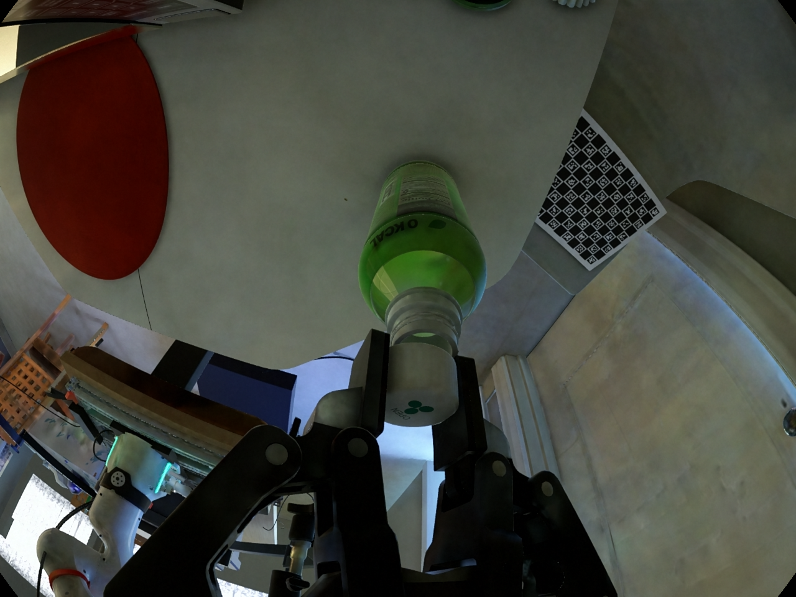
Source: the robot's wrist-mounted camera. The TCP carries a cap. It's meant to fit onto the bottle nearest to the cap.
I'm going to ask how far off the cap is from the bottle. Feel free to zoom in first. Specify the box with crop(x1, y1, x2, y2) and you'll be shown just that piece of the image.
crop(300, 270, 480, 450)
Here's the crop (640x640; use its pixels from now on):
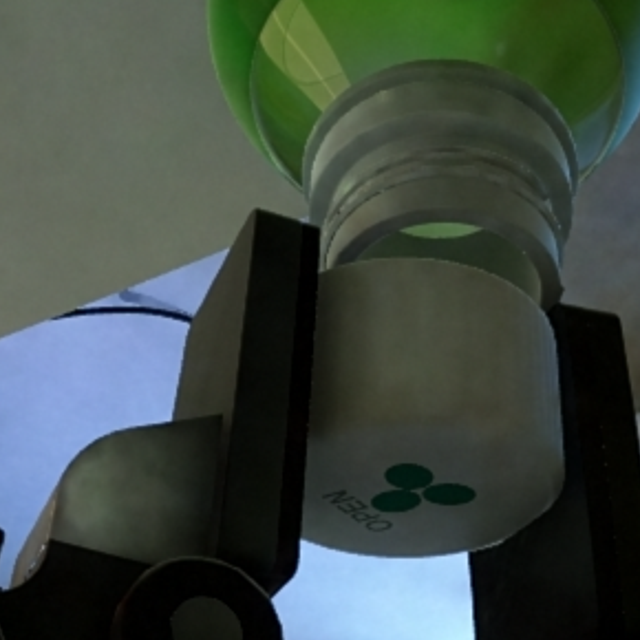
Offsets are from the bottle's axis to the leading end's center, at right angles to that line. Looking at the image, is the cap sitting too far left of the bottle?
Yes
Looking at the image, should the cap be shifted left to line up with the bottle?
No
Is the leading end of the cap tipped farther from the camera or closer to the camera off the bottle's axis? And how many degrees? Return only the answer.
Closer, 10°
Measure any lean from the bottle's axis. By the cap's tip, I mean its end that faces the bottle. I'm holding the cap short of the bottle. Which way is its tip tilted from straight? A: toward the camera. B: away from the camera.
A
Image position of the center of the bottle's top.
(443, 300)
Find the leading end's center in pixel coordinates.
(404, 344)
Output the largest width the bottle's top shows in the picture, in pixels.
239 px
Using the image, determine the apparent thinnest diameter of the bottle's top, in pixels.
172 px
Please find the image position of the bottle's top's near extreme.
(444, 207)
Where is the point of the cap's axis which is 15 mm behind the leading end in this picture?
(403, 476)
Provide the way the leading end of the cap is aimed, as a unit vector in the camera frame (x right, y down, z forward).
[0.04, -0.69, 0.72]
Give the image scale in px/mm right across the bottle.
9.6
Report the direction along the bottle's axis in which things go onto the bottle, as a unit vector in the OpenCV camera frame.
[0.05, -0.56, 0.83]
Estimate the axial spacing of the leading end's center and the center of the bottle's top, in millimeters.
7 mm
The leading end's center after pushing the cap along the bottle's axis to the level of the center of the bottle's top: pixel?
(405, 298)
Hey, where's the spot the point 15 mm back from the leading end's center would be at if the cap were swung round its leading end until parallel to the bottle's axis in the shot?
(402, 461)
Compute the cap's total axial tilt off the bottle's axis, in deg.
10°
